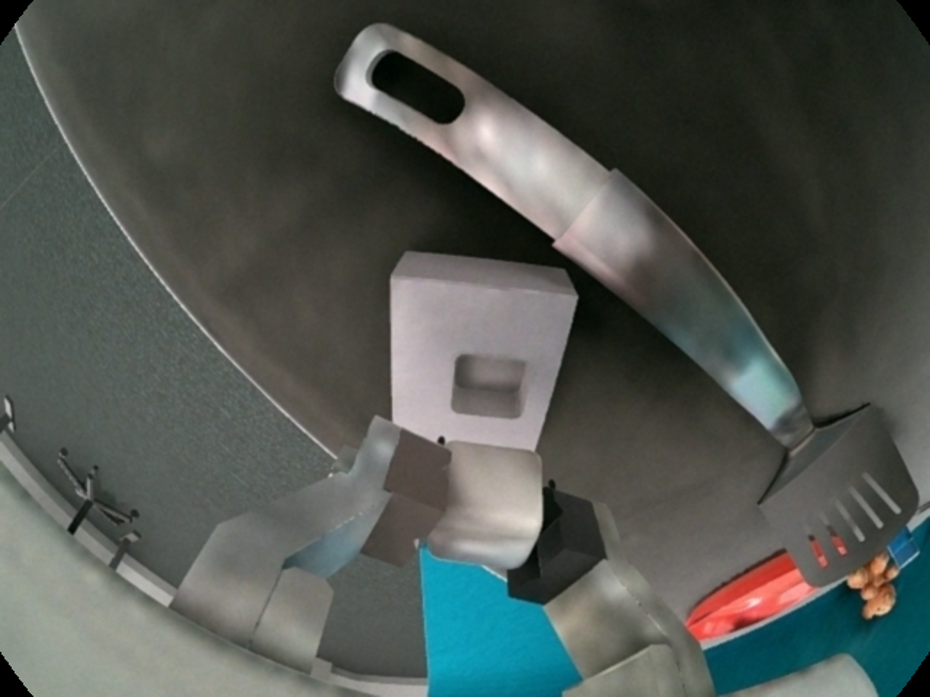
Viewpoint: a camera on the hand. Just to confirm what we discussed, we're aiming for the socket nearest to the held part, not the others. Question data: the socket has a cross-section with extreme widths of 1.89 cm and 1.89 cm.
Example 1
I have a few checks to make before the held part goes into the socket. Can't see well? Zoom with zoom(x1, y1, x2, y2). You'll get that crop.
zoom(330, 270, 610, 550)
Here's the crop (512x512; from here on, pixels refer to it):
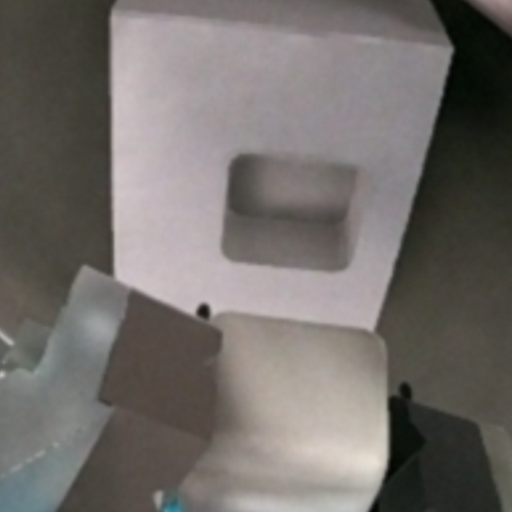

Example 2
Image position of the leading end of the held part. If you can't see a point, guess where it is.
(288, 360)

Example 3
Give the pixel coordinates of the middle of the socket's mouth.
(293, 216)

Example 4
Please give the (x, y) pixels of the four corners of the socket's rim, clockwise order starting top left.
(229, 150), (375, 166), (349, 273), (219, 261)

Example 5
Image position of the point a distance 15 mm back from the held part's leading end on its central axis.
(275, 482)

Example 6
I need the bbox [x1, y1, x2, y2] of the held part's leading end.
[204, 297, 387, 412]

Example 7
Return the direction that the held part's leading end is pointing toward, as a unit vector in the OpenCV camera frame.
[0.12, -0.55, 0.82]

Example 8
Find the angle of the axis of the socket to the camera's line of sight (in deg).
38 degrees

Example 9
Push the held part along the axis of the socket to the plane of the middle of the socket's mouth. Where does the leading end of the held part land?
(290, 214)

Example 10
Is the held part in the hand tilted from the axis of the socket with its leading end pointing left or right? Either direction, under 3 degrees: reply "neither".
Right

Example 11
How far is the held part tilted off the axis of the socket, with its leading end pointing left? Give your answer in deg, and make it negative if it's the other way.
-4

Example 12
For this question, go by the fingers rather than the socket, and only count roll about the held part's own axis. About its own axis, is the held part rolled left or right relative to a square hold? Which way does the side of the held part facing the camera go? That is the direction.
Left

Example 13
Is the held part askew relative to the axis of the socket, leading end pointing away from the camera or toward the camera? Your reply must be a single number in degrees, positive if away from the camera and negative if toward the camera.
-1

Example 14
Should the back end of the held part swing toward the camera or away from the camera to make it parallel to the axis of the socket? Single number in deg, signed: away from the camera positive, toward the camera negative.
-1

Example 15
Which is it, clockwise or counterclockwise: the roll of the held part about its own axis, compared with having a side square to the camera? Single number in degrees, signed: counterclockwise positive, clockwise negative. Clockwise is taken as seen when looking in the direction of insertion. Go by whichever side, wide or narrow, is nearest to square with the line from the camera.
-3
